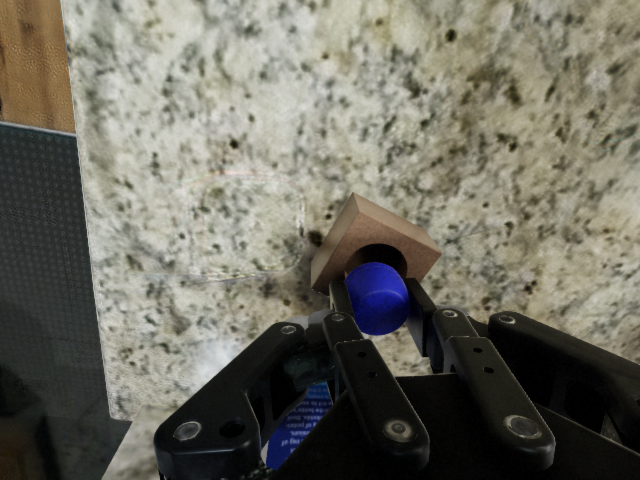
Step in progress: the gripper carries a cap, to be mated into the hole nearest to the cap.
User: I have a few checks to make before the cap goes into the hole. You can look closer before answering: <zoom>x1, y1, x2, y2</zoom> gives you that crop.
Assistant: <zoom>290, 200, 430, 340</zoom>
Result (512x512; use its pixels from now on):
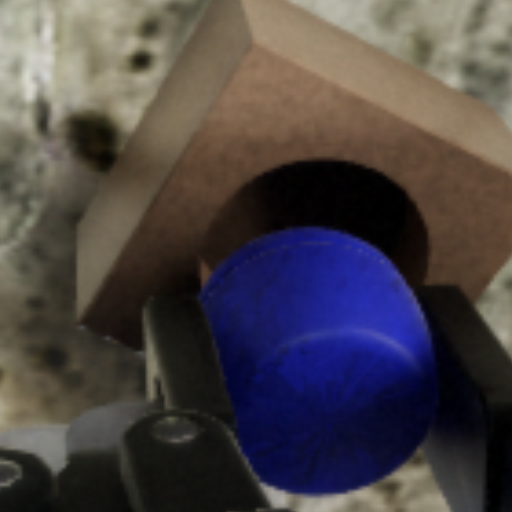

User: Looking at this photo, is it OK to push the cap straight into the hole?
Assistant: Not yet. Move the cap 4.3 mm right and 5.8 mm to the near side. Then slide it straight in.
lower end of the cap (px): (298, 314)
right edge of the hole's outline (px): (427, 230)
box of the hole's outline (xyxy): [200, 159, 430, 358]
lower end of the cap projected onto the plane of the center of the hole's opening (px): (295, 304)
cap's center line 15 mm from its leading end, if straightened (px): (316, 377)
